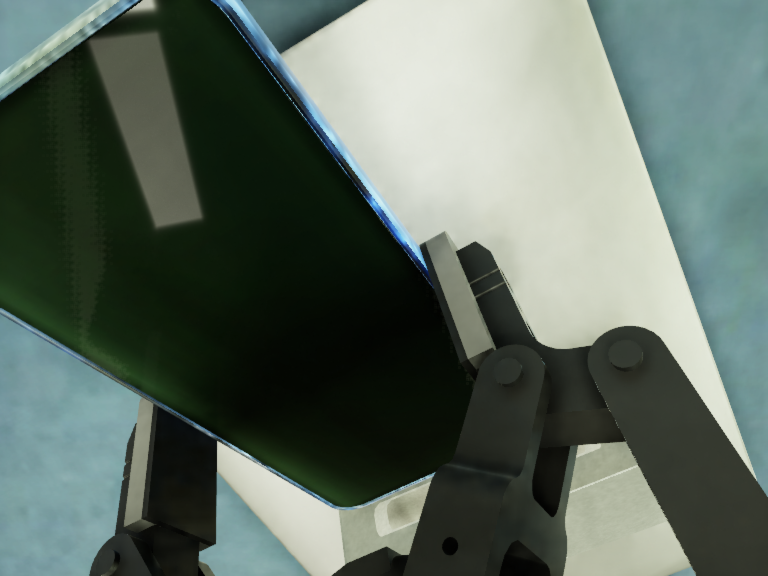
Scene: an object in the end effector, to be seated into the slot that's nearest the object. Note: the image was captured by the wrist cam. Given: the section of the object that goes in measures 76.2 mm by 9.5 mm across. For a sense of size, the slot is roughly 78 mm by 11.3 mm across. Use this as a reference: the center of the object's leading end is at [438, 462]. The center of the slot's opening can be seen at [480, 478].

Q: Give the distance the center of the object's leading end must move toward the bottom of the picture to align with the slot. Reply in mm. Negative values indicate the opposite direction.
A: -3.6
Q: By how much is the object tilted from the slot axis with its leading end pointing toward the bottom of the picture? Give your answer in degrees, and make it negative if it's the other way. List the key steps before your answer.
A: Leading end at [438, 462]
50 mm back along its center line: [364, 398]
If it were straight, that would be at [369, 390]
The difference has a component of 6.8 px toward the bottom of the picture
At about 3.04 px/mm, that's 6.8 / 3.04 = 2.2 mm
Its back end leans asin(2.2 / 50) = 3° that way, so its leading end points toward the top of the picture
=> -3
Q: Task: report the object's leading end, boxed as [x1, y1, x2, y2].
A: [353, 411, 532, 512]
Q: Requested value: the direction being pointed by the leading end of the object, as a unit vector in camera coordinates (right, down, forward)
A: [0.48, 0.56, 0.68]
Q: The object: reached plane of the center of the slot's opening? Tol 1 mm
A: No
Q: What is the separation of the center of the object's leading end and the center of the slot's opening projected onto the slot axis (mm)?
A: 25.4 mm
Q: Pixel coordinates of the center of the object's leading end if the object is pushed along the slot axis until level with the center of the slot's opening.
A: [464, 491]
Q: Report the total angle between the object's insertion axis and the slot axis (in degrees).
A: 3 deg
